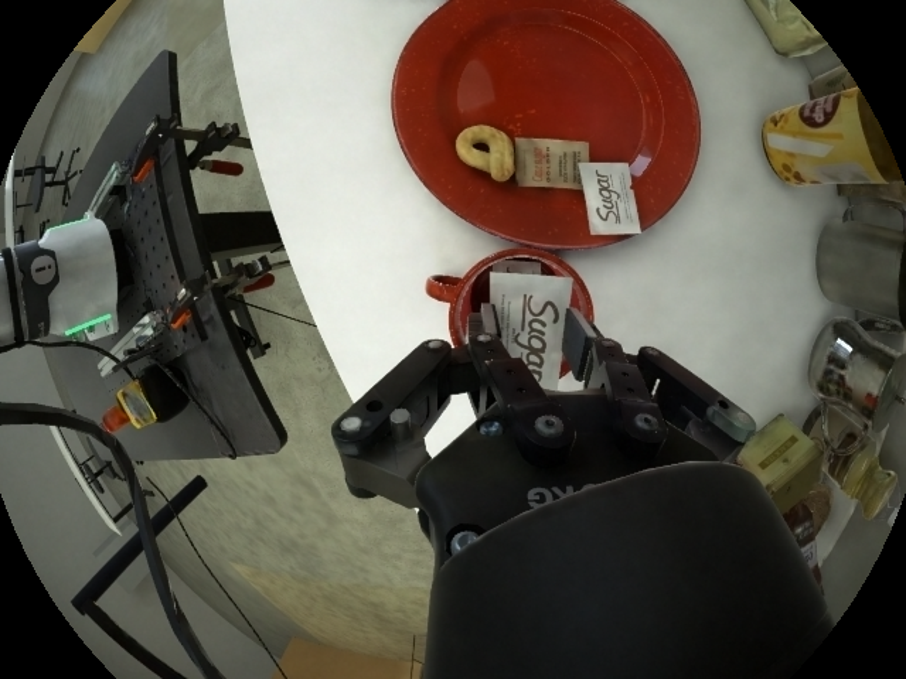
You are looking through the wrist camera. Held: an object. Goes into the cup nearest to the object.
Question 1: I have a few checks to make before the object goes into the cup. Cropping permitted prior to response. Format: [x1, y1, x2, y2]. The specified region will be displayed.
[340, 140, 620, 420]
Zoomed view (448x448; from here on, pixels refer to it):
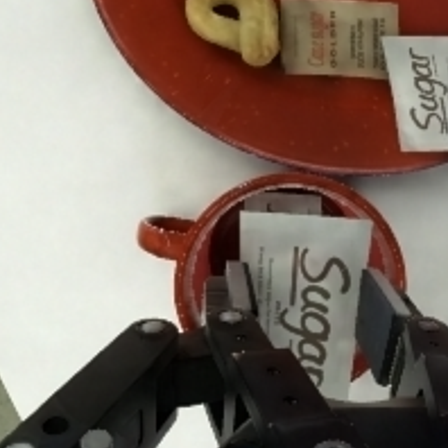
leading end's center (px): (297, 315)
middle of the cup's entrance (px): (291, 293)
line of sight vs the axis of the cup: 16°
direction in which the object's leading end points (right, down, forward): [0.12, -0.28, 0.95]
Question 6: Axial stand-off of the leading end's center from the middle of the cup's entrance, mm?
Unclear from this far: about 20 to 41 mm. A closer look would help.
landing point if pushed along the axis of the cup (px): (292, 289)
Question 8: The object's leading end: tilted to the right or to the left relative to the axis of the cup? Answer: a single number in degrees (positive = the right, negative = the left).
-2
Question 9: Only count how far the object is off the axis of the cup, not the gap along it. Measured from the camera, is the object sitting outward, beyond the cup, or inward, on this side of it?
Inward
